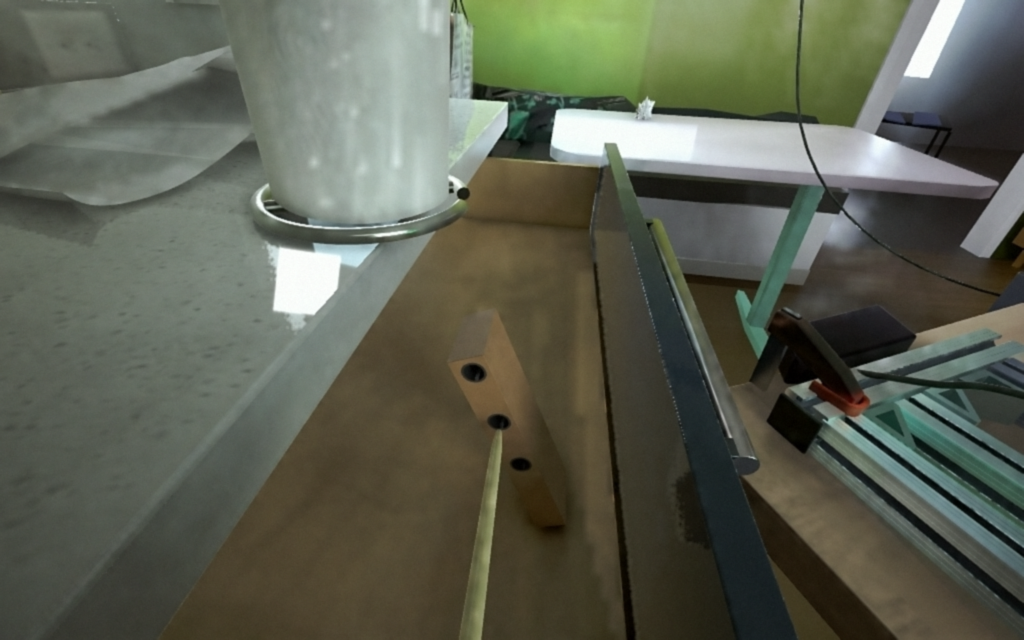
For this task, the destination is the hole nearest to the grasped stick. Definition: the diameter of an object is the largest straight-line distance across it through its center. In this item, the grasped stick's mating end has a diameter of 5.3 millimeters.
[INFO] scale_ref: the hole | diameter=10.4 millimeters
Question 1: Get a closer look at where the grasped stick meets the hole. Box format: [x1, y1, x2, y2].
[450, 390, 550, 490]
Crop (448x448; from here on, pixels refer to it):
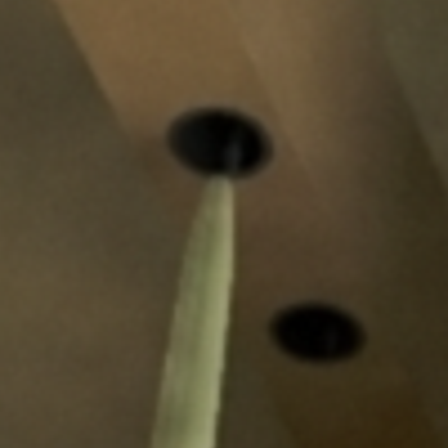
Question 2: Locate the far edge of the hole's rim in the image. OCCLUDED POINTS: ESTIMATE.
[214, 173]
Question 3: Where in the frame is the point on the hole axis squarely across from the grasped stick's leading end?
[210, 195]
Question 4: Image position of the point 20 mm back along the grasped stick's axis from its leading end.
[205, 281]
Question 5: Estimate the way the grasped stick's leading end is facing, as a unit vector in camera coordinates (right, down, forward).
[0.05, -0.29, 0.96]
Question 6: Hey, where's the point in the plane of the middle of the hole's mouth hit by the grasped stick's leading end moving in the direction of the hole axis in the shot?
[228, 131]
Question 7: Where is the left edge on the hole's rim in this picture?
[176, 136]
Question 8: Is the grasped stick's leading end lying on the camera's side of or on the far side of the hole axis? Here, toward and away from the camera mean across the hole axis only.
camera's side
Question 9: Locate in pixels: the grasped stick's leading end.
[219, 182]
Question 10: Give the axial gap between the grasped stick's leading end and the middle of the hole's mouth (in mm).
8.0
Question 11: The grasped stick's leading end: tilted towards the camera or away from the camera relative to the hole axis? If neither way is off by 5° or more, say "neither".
away
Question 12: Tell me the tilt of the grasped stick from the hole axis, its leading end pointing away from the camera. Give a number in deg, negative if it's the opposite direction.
17.7
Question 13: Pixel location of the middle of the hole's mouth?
[219, 144]
